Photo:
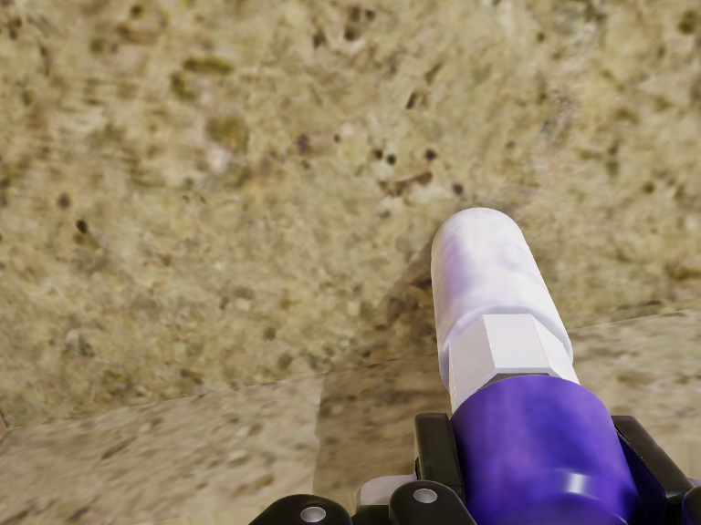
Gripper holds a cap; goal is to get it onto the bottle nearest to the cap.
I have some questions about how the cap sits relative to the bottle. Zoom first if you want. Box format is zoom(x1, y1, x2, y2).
zoom(380, 275, 630, 525)
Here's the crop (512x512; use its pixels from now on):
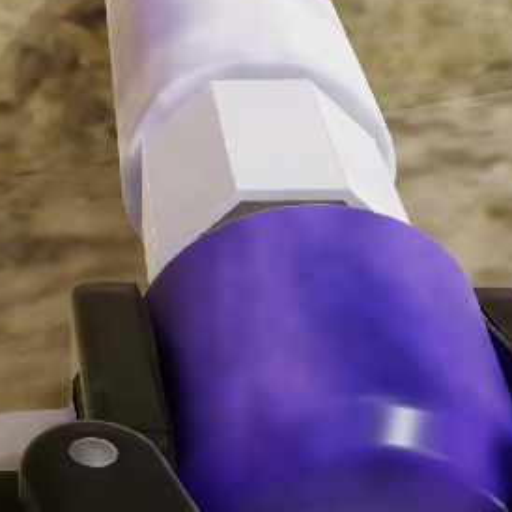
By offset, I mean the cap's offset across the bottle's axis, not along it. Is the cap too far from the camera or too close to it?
Too close to the camera, by 1.8 mm.
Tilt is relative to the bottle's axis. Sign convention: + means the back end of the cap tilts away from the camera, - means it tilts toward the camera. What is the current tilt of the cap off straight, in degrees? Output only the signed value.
+10.3
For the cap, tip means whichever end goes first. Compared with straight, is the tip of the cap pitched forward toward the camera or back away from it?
The tip is pitched forward toward the camera.
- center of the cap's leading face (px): (299, 325)
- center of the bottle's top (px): (289, 301)
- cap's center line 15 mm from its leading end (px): (326, 435)
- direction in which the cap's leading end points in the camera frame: [0.03, -0.53, 0.85]
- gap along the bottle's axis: 7.1 mm
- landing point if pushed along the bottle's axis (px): (289, 287)
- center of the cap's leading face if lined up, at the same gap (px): (298, 339)
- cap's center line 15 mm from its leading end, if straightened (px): (323, 415)
